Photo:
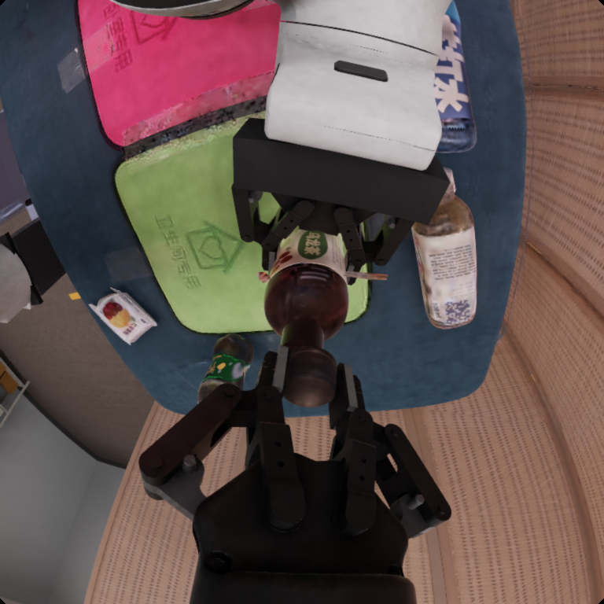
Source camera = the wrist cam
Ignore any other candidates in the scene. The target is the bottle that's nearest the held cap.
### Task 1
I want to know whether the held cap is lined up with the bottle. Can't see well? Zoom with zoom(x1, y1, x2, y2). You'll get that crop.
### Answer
zoom(260, 300, 390, 430)
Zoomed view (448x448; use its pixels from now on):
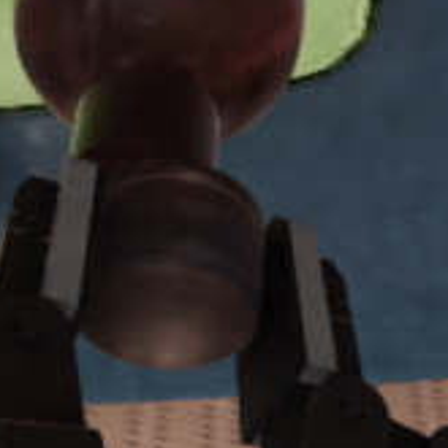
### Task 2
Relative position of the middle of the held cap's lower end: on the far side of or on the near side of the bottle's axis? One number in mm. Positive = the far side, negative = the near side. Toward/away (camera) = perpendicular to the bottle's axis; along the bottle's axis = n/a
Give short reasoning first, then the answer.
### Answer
Leading end at (173, 220), bottle at (139, 193)
Gap along the axis ≈ 3.7 mm
Pushed straight on, it lands at (174, 205)
Its miss has a component of 8.7 px to the far side
Scale that way ≈ 3.65 px/mm
Offset = 8.7 / 3.65 = 2.4 mm
Answer: 2.4
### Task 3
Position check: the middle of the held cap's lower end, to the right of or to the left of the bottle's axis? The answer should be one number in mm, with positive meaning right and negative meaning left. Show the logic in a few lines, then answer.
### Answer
Leading end at (173, 220), bottle at (139, 193)
Gap along the axis ≈ 3.7 mm
Pushed straight on, it lands at (174, 205)
Its miss has a component of 35.6 px right
Scale that way ≈ 5.5 px/mm
Offset = 35.6 / 5.5 = 6.5 mm
Answer: 6.5
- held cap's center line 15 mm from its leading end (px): (167, 286)
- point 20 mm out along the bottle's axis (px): (130, 280)
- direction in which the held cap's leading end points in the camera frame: [0.09, -0.60, 0.80]
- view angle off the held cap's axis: 49 deg
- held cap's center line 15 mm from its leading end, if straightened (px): (168, 286)
